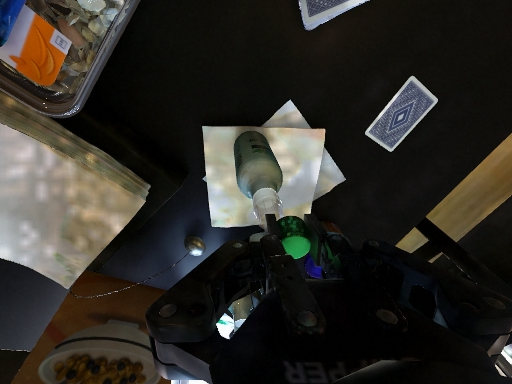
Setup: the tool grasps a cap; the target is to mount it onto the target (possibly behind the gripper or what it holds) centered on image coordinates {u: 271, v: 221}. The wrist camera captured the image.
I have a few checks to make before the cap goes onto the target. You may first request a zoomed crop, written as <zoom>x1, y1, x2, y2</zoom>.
<zoom>240, 170, 340, 270</zoom>
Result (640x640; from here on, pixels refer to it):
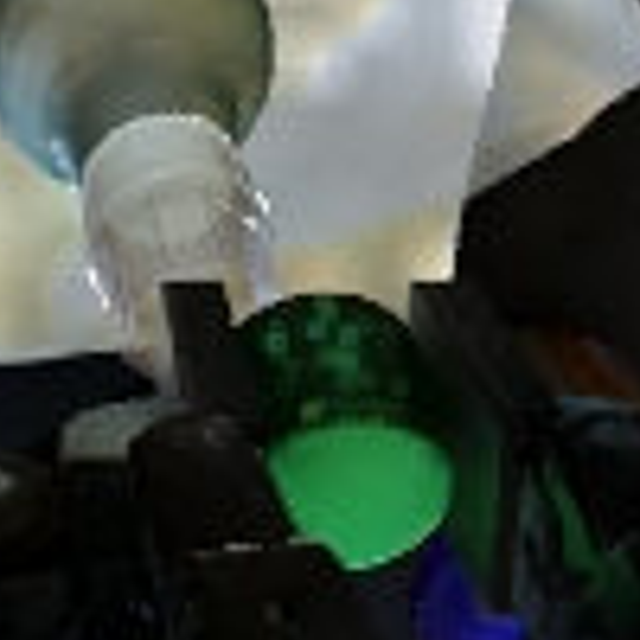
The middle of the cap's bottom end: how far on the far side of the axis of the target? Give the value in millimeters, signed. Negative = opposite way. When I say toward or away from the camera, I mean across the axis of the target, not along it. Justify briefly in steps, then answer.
Leading end at (312, 374), target at (204, 327)
Gap along the axis ≈ 8.7 mm
Pushed straight on, it lands at (295, 326)
Its miss has a component of 25.7 px farther from the camera
Scale that way ≈ 6.16 px/mm
Offset = 25.7 / 6.16 = 4.2 mm
=> +4.2
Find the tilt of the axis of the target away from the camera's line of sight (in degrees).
41°
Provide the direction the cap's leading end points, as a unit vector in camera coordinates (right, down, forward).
[-0.06, -0.53, 0.85]
